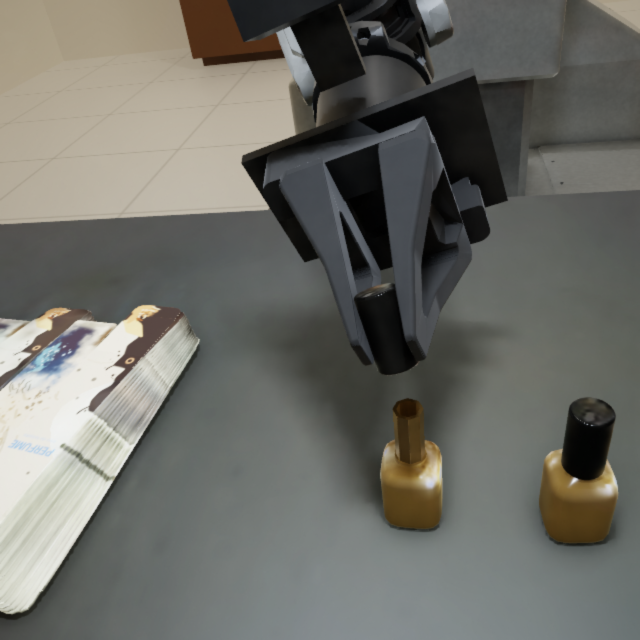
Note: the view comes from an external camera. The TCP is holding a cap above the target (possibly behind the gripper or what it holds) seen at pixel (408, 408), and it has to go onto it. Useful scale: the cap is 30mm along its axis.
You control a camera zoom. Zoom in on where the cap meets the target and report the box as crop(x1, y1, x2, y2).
crop(270, 280, 530, 540)
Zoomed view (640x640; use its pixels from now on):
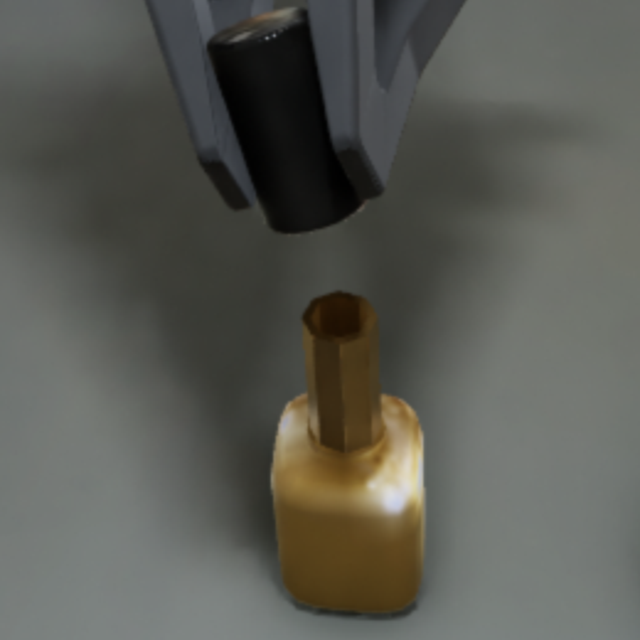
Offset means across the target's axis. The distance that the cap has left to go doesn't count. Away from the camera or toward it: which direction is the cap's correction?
Away from the camera.
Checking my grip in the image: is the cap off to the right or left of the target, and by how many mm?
Left, 2 mm
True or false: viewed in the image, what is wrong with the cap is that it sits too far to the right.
False
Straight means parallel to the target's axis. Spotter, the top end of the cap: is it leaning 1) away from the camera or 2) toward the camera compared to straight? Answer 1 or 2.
1
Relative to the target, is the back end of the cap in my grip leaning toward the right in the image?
No
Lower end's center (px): (318, 212)
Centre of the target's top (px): (339, 317)
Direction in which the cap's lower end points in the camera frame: [0.33, 0.92, 0.23]
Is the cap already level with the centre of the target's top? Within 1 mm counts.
No
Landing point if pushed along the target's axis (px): (326, 335)
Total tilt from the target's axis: 24°
